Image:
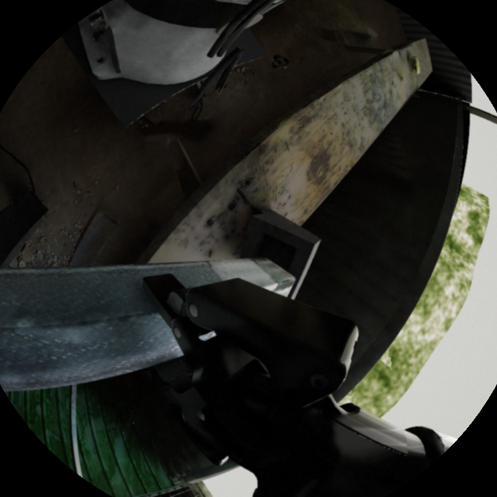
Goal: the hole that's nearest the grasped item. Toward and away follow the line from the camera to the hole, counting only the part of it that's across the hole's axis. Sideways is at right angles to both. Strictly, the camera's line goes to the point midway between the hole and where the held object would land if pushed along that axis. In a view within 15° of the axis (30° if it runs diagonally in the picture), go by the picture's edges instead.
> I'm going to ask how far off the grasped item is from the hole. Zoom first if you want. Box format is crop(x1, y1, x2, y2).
crop(110, 150, 400, 440)
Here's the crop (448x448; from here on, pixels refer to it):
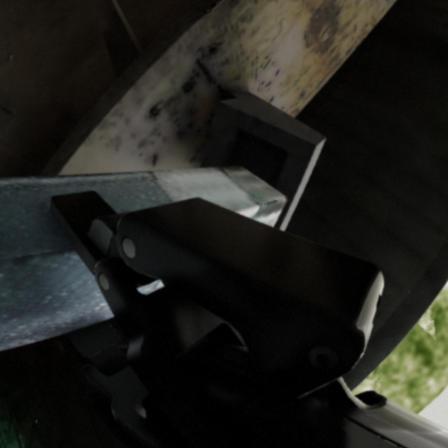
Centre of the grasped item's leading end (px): (248, 209)
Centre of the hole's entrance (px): (249, 168)
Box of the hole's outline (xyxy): [215, 125, 288, 210]
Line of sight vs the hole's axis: 31°
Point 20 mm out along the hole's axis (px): (237, 175)
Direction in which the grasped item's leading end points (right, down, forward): [0.64, 0.00, 0.77]
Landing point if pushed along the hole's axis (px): (261, 199)
